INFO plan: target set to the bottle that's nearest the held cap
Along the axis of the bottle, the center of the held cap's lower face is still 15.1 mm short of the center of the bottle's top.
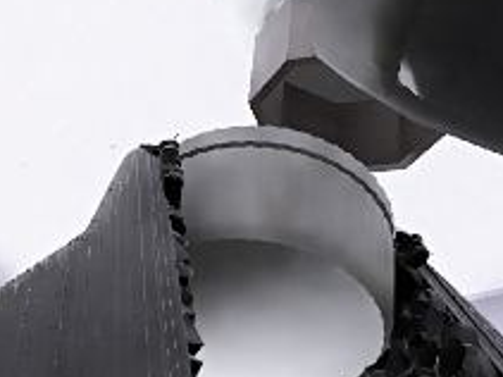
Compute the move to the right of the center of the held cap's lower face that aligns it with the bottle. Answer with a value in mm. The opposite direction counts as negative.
9.4

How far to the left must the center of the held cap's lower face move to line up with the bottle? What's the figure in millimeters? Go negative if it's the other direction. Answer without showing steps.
-9.4

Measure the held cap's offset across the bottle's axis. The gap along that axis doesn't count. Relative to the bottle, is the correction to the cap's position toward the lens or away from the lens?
Toward the lens

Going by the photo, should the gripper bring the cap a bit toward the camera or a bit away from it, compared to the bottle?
A bit toward the camera, 1.2 mm.

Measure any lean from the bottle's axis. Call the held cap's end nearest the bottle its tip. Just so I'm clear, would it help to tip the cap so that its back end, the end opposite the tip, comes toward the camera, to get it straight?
No

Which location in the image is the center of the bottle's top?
(348, 116)

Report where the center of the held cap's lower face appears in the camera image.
(261, 219)

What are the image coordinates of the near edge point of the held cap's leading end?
(264, 122)

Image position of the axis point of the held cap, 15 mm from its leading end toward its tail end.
(251, 325)

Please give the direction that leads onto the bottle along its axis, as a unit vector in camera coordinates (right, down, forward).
[0.14, -0.73, 0.67]

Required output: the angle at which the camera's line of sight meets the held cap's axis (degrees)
47 degrees

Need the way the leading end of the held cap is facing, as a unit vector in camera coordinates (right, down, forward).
[0.15, -0.62, 0.77]

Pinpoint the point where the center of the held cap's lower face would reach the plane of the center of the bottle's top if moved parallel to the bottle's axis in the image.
(271, 117)
